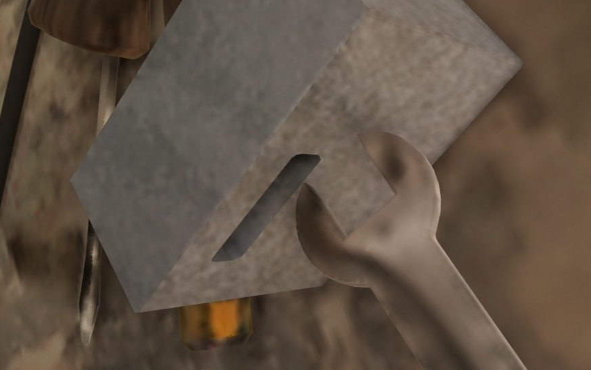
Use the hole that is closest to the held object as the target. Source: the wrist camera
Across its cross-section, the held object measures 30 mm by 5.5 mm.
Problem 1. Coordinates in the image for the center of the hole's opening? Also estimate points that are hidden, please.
[265, 210]

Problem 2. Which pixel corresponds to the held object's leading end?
[334, 161]

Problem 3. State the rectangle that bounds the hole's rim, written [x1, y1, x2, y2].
[214, 154, 318, 261]

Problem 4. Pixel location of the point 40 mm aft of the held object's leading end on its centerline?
[447, 322]

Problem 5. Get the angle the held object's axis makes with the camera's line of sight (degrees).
58.2°

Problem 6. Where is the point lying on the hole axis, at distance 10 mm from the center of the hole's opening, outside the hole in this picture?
[289, 247]

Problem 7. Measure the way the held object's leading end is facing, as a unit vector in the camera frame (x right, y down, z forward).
[-0.50, -0.69, 0.52]

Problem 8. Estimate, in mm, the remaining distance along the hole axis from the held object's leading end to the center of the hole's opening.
2.9 mm

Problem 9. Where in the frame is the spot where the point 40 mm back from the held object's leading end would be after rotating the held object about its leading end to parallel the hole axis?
[453, 323]

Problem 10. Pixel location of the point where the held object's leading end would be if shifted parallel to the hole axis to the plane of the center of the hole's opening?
[327, 151]

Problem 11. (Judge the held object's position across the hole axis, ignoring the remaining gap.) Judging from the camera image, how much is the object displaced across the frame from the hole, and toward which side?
17.4 mm toward the right

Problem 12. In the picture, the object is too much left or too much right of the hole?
Too much right

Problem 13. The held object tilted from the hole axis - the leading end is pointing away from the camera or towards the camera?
Away

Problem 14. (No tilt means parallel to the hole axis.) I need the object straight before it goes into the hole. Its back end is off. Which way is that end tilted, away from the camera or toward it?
Toward the camera.

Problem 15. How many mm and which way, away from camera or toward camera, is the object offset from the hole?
6.0 mm toward the camera.

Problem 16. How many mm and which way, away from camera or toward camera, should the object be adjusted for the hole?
6.0 mm away from the camera.

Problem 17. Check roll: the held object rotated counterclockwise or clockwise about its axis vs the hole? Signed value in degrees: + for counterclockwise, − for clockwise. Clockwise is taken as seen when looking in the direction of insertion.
-16.2

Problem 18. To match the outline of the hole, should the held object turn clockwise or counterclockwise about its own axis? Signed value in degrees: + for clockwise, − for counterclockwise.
-16.2

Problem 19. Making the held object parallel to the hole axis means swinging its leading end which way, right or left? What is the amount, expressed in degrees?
Left, 1.1°
